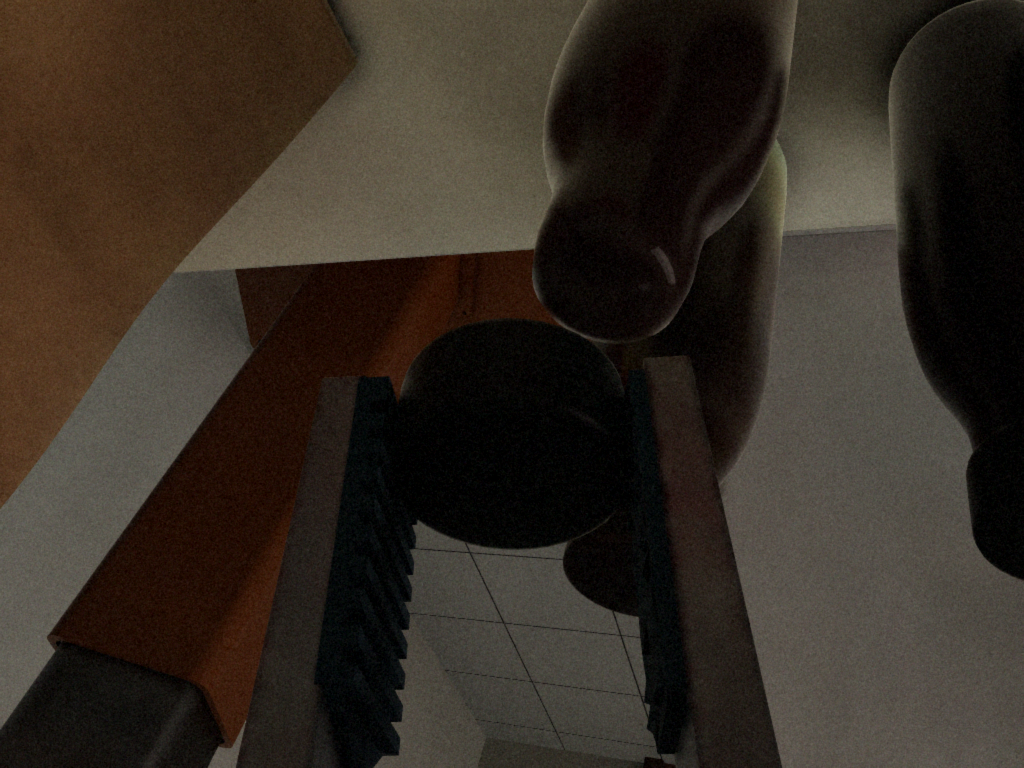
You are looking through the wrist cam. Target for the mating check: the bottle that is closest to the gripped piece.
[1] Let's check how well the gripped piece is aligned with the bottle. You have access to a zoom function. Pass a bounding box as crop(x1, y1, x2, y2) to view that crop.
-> crop(290, 110, 700, 520)
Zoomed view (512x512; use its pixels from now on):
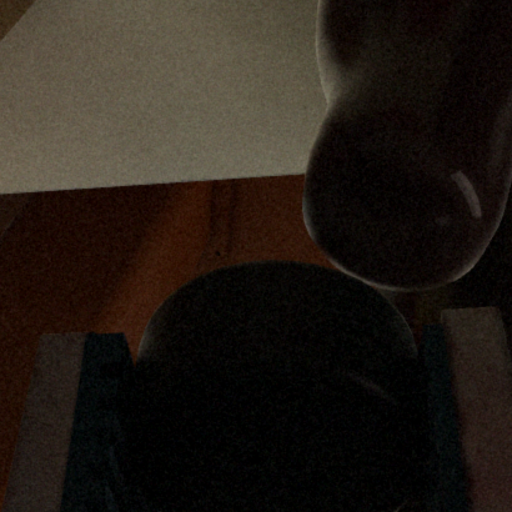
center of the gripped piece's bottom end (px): (278, 362)
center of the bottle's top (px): (390, 229)
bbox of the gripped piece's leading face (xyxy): [139, 256, 417, 451]
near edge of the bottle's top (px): (415, 166)
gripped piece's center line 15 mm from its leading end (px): (273, 467)
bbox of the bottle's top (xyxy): [312, 161, 472, 292]
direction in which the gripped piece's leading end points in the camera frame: [0.03, -0.70, 0.71]
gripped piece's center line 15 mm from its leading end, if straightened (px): (239, 463)
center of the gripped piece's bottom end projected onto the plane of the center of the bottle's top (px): (334, 219)
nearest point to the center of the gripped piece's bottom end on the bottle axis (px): (342, 376)
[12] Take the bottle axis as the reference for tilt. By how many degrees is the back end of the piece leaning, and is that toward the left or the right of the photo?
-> 13°, toward the right.
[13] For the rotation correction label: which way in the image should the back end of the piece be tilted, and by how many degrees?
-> Left, 13°
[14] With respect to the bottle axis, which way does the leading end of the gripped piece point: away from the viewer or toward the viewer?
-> away
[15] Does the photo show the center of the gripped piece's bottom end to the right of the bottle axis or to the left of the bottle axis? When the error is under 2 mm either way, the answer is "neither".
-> left
